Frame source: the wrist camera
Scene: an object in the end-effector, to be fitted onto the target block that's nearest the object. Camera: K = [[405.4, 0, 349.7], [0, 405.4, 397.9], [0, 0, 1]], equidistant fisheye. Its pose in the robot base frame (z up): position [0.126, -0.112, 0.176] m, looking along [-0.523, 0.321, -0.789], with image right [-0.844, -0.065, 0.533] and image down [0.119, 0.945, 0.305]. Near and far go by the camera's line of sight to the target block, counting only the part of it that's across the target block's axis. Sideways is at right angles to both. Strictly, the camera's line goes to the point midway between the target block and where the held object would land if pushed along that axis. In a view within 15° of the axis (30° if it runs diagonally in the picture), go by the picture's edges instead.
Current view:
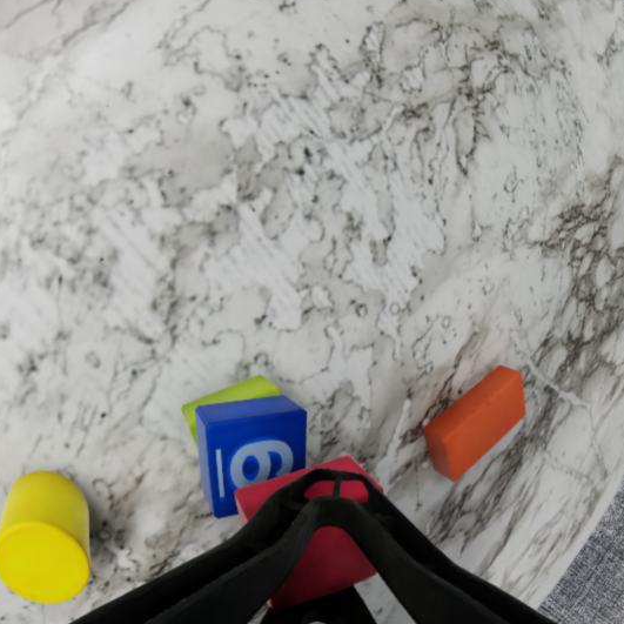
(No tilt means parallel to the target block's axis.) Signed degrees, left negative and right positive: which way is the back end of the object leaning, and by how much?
-4°
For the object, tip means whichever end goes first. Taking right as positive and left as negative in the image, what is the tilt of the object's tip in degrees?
4°
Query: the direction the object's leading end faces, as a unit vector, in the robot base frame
[-0.03, -0.09, -1.00]
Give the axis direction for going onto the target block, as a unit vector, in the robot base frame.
[0.00, 0.00, -1.00]
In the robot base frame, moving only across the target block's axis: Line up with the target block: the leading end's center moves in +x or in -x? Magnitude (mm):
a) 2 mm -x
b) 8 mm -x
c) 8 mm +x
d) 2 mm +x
d
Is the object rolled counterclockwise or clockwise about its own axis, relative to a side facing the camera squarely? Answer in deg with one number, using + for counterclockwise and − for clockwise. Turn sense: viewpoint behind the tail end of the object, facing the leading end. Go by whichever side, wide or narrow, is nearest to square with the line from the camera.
-20
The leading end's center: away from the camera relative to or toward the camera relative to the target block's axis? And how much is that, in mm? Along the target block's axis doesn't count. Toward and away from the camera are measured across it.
Away, 6 mm
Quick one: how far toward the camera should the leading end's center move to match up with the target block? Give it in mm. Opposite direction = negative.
6
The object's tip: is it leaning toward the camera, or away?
toward
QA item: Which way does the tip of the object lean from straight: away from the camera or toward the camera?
The tip leans 4° toward the camera.
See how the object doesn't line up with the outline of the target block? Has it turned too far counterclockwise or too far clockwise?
counterclockwise
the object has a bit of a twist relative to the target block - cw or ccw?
ccw
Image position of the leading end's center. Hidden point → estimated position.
(298, 518)
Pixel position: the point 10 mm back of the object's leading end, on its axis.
(316, 544)
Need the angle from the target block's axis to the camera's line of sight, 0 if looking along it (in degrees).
34°
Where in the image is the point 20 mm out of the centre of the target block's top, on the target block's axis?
(290, 502)
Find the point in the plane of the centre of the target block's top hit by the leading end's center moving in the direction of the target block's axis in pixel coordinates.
(268, 480)
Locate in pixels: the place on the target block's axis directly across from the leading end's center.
(290, 503)
